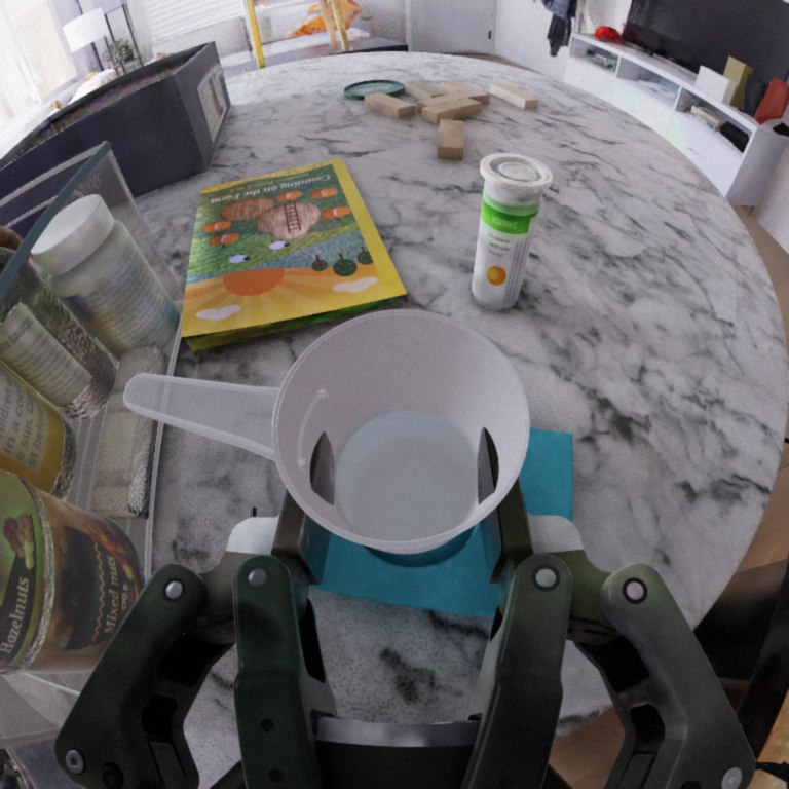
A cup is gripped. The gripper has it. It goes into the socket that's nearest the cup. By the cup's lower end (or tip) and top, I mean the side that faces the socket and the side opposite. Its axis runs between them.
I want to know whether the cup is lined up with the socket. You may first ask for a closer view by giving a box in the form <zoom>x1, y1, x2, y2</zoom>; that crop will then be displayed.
<zoom>260, 280, 600, 620</zoom>
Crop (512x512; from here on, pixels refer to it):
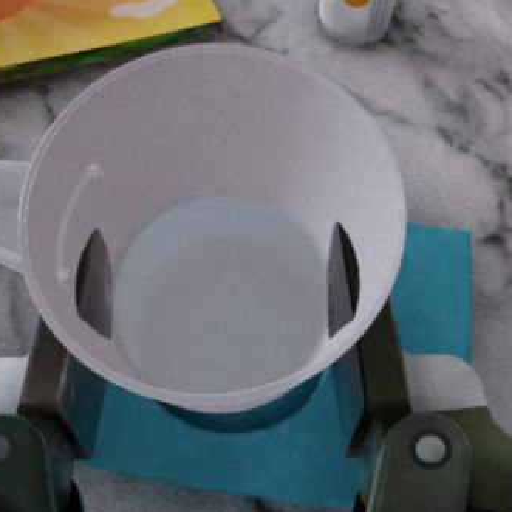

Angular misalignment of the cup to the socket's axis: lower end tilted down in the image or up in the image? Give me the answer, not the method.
Up

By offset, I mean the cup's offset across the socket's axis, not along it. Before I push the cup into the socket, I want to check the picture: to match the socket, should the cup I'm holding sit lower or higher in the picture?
higher

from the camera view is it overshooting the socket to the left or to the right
to the left

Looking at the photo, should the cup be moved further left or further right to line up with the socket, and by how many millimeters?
Further right, 3 mm

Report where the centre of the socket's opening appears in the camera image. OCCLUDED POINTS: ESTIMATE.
(233, 330)

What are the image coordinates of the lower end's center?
(220, 296)

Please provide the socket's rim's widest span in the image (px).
207 px

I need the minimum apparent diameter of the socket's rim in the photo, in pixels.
197 px

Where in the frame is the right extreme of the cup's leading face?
(335, 292)

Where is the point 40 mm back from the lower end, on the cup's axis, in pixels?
(211, 225)

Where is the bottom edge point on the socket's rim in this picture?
(235, 434)

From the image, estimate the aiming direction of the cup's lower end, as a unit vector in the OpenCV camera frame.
[0.06, 0.42, 0.90]

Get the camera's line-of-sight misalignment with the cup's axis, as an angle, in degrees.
13°

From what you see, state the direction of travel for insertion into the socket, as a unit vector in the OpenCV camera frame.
[0.04, 0.50, 0.87]

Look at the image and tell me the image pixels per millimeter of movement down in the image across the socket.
4.1

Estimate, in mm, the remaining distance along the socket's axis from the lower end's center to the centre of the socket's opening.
Hard to tell when looking along the axis: roughly 25 to 41 mm. A look from the side would settle it.

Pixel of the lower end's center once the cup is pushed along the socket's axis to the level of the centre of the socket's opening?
(222, 334)

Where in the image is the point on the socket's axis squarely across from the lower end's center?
(234, 291)
